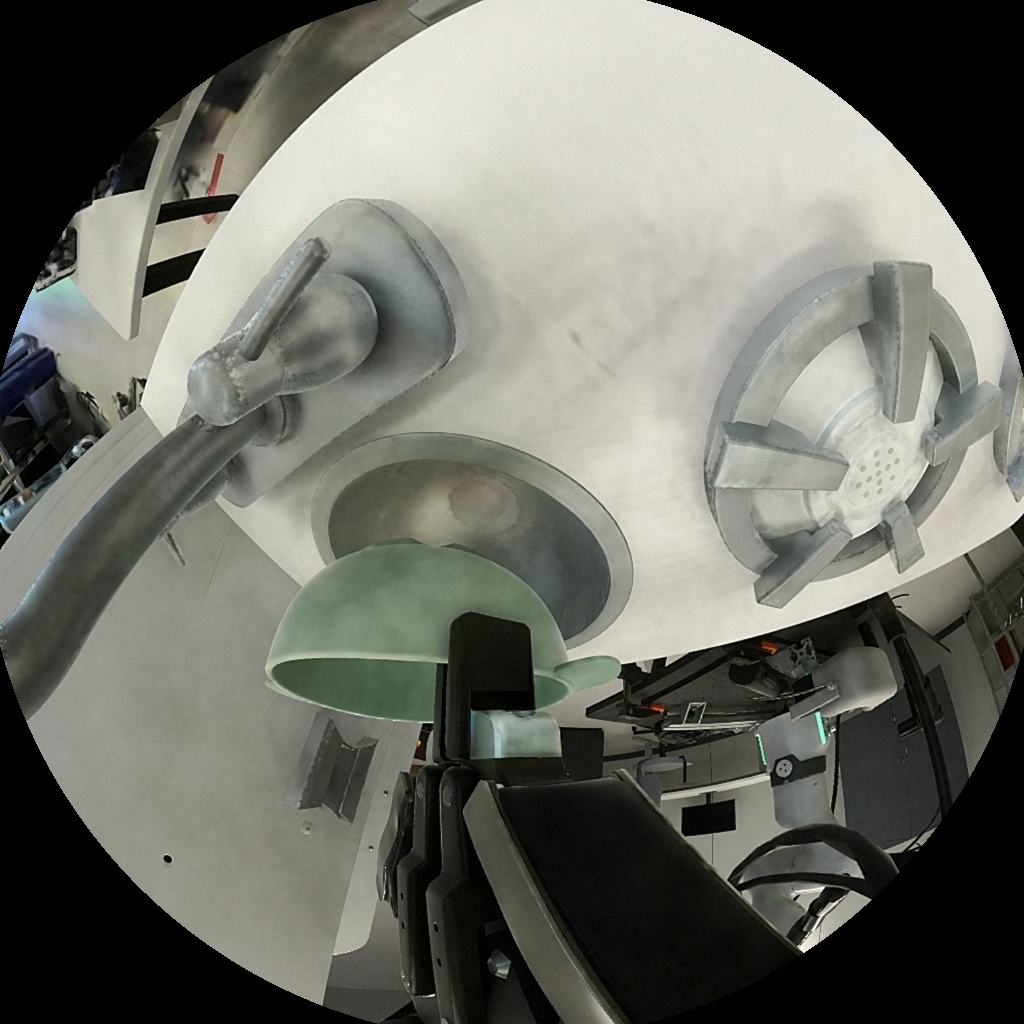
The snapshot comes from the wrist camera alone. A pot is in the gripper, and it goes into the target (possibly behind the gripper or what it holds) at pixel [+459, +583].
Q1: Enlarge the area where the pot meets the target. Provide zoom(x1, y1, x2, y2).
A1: zoom(240, 220, 810, 790)
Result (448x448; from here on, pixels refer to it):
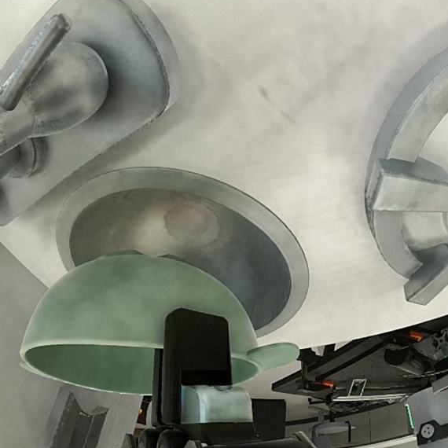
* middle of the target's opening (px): (172, 285)
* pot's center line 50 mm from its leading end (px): (141, 369)
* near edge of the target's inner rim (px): (208, 200)
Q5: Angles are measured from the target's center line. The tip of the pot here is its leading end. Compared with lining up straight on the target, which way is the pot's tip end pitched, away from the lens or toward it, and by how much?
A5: Toward the lens, 3°
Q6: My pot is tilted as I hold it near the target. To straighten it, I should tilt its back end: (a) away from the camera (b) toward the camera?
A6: b
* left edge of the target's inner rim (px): (68, 245)
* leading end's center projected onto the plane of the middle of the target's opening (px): (150, 272)
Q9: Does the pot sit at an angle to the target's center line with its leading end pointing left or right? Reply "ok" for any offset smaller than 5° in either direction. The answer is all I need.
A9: left
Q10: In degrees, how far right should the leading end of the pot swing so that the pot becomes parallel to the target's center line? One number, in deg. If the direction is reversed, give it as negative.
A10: 14
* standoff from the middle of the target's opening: 11 mm
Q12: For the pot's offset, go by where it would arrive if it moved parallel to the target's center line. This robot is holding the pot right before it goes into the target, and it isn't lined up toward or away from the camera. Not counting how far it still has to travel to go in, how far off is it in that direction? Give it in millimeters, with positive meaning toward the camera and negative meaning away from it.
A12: +6 mm
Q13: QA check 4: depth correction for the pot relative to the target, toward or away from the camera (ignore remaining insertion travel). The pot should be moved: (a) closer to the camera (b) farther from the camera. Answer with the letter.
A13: b
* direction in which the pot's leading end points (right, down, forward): [-0.07, -0.75, 0.65]
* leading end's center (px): (145, 286)
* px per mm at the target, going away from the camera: 0.9
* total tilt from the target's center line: 15°
